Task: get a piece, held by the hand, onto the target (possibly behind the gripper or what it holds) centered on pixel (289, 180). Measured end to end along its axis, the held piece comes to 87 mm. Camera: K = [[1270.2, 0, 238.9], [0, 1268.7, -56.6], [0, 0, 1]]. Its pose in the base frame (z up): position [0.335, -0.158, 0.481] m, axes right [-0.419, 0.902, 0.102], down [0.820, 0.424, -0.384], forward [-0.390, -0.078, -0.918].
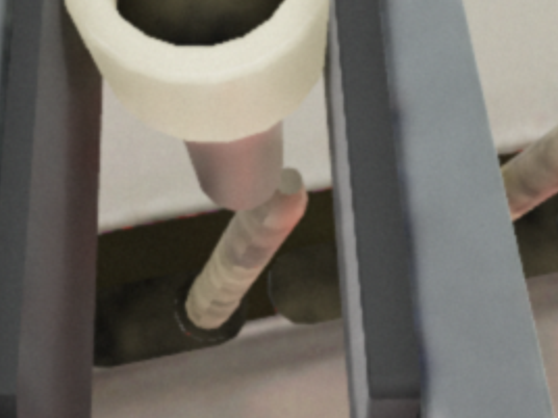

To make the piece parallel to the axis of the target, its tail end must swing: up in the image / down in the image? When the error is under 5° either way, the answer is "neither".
neither
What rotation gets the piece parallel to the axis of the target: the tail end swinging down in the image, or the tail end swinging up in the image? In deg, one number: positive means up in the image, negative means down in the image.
+2
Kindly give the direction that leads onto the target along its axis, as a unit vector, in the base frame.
[0.00, 0.00, -1.00]
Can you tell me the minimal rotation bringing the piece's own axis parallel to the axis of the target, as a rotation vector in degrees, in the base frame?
[-6, -5, 0]
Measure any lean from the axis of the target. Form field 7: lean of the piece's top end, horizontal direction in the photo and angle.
Left, 8°
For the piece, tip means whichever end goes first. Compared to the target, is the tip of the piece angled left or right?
Right.
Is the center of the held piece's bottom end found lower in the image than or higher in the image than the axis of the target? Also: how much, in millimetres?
Higher, 1 mm
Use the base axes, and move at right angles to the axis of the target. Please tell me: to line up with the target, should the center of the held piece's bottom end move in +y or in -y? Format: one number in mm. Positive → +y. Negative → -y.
+7
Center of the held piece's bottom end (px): [239, 167]
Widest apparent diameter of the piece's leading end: 88 px
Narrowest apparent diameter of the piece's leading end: 85 px
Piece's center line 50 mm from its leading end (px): [221, 72]
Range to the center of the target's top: 18.4 cm
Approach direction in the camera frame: [-0.10, 0.38, 0.92]
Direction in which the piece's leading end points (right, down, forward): [0.04, 0.36, 0.93]
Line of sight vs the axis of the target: 15°
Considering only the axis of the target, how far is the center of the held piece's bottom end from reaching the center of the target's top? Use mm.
Hard to tell when looking along the axis: about 0 to 9 mm. A side view would help.
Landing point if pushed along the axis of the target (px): [236, 174]
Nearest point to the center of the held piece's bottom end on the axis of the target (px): [294, 173]
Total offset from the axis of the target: 8 mm
